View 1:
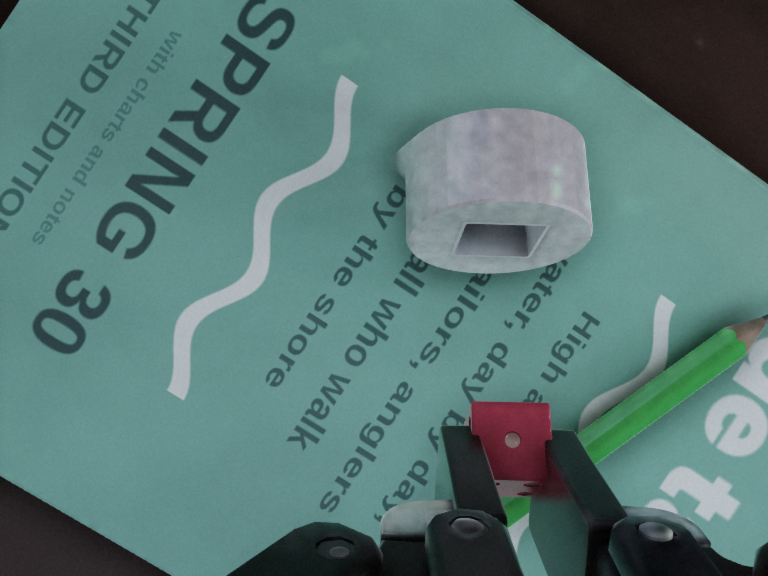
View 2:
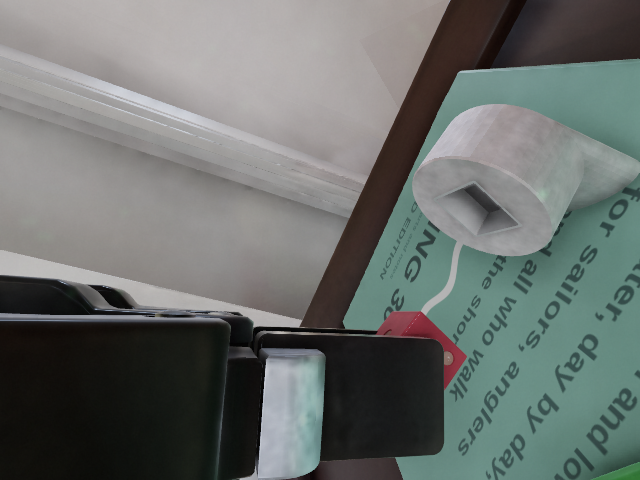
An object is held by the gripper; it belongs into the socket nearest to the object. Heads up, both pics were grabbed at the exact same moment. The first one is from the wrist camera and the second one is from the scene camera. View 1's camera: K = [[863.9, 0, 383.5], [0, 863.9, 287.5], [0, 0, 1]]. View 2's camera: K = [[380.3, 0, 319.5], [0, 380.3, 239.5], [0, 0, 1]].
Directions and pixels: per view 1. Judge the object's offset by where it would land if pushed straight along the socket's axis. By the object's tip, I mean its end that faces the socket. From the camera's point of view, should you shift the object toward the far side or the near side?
The near side
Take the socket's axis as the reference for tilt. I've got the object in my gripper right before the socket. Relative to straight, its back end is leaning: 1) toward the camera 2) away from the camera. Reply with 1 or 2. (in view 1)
1
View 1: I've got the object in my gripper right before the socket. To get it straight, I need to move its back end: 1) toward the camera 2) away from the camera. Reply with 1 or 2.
2
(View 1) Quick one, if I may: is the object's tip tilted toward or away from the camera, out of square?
Away
